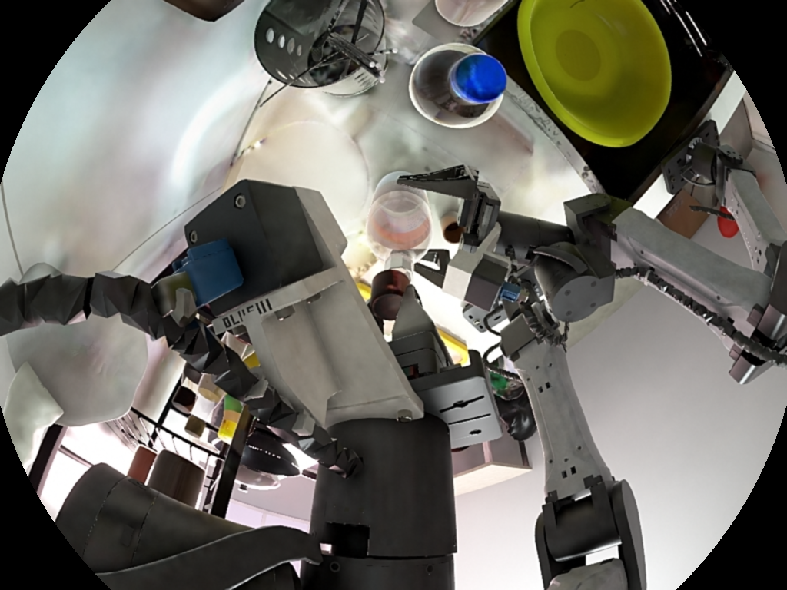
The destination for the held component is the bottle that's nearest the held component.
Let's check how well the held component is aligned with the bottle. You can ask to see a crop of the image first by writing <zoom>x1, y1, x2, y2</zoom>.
<zoom>350, 240, 450, 340</zoom>
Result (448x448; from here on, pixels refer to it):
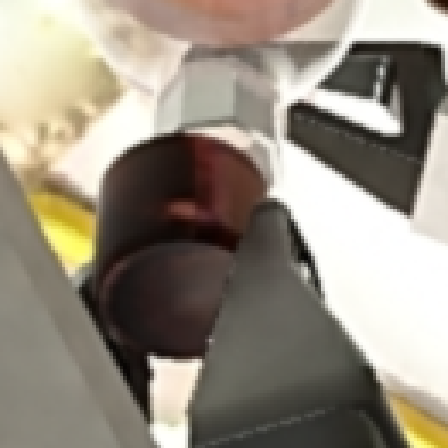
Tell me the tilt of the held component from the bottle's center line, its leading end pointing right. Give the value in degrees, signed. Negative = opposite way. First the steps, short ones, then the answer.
Leading end at [183, 200]
20 mm back along its center line: [182, 287]
If it were straight, that would be at [178, 280]
The difference has a component of 4.5 px right
At about 6.74 px/mm, that's 4.5 / 6.74 = 0.7 mm
Its rear end leans asin(0.7 / 20) = 2° that way, so its leading end points left
Final answer: -2
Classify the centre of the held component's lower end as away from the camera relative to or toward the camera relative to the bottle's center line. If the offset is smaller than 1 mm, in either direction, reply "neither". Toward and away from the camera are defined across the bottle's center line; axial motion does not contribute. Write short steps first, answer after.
Leading end at [183, 200], bottle at [217, 172]
Gap along the axis ≈ 8.4 mm
Pushed straight on, it lands at [185, 170]
Its miss has a component of 0.8 px toward the camera
Scale that way ≈ 4.95 px/mm
Offset = 0.8 / 4.95 = 0.2 mm
Final answer: neither
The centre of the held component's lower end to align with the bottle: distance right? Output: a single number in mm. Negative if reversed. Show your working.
Leading end at [183, 200], bottle at [217, 172]
Gap along the axis ≈ 8.4 mm
Pushed straight on, it lands at [185, 170]
Its miss has a component of 32.2 px left
Scale that way ≈ 6.02 px/mm
Offset = 32.2 / 6.02 = 5.3 mm
Final answer: 5.3
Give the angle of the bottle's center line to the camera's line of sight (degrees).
35
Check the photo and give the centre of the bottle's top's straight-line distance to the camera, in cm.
20.8 cm
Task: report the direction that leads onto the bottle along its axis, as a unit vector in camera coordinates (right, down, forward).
[0.03, -0.62, 0.79]
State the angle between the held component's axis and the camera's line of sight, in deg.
40
